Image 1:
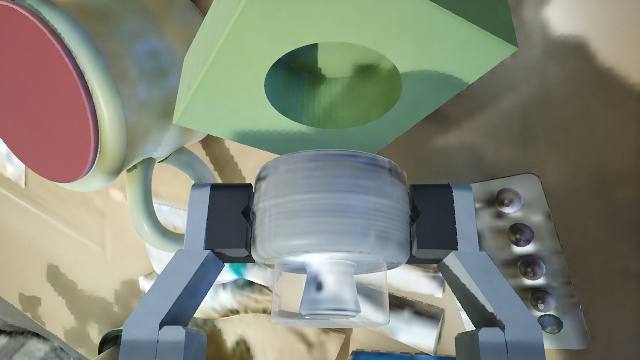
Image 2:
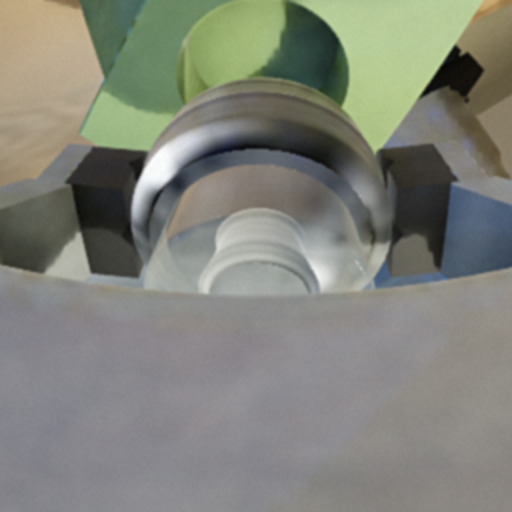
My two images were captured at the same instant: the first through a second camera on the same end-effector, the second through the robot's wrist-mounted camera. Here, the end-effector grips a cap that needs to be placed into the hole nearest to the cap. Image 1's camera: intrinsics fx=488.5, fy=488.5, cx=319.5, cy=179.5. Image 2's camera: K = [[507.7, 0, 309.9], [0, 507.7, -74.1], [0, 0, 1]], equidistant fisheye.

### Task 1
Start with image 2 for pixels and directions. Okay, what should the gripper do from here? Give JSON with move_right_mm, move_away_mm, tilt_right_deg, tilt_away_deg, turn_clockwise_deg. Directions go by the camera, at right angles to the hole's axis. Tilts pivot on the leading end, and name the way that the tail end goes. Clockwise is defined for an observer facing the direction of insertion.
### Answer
{"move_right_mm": -0.9, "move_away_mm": -4.6, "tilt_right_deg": 1, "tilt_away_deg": 7, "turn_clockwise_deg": 0}
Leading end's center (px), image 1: [330, 178]
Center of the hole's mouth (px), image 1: [333, 90]
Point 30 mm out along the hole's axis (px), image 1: [332, 177]
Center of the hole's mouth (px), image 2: [262, 79]
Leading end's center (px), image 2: [263, 174]
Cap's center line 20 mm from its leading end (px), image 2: [261, 234]
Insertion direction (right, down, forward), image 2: [-0.07, -0.14, 0.99]
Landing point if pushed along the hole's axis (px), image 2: [265, 96]
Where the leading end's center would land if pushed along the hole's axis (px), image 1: [331, 80]
